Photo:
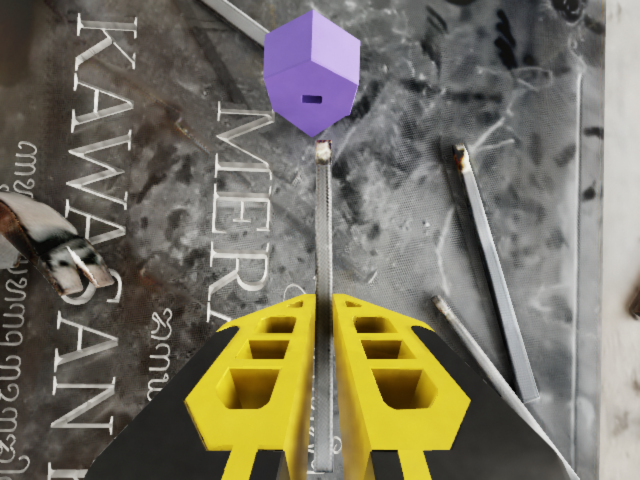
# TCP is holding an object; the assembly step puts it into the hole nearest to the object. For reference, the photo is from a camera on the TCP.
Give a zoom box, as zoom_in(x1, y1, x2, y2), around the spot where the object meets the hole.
zoom_in(250, 80, 400, 230)
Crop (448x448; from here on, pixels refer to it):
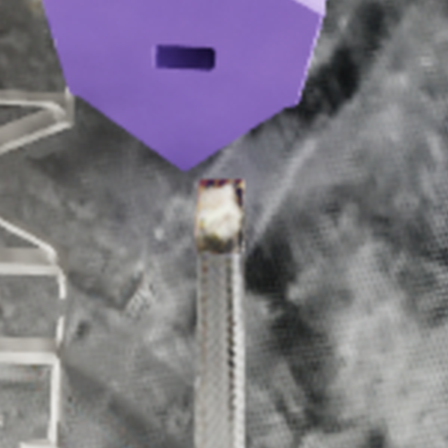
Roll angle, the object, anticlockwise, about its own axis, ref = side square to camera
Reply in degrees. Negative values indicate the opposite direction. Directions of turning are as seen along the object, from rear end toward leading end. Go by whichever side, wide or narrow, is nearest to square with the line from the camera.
-1
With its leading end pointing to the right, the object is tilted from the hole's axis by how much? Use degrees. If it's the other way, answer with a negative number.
-2
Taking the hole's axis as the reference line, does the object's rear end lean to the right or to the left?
right
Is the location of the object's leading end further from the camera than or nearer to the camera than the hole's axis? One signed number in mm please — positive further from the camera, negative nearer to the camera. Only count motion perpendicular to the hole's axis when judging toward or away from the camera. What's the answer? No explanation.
2.8
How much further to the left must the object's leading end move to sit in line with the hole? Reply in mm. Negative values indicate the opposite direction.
5.8
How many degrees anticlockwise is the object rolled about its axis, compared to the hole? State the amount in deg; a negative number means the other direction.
1
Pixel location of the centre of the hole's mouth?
(183, 58)
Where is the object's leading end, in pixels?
(220, 179)
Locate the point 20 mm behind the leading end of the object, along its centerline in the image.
(220, 317)
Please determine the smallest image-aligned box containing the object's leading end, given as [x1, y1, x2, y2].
[197, 177, 243, 182]
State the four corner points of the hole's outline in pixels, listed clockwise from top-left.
(150, 44), (216, 47), (214, 71), (152, 67)
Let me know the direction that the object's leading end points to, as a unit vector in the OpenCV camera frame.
[0.00, -1.00, 0.04]
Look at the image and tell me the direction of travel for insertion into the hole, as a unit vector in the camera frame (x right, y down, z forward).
[0.03, -1.00, 0.01]
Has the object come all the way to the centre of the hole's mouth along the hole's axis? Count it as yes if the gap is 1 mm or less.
no
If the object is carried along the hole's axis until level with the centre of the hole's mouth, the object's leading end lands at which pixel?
(224, 72)
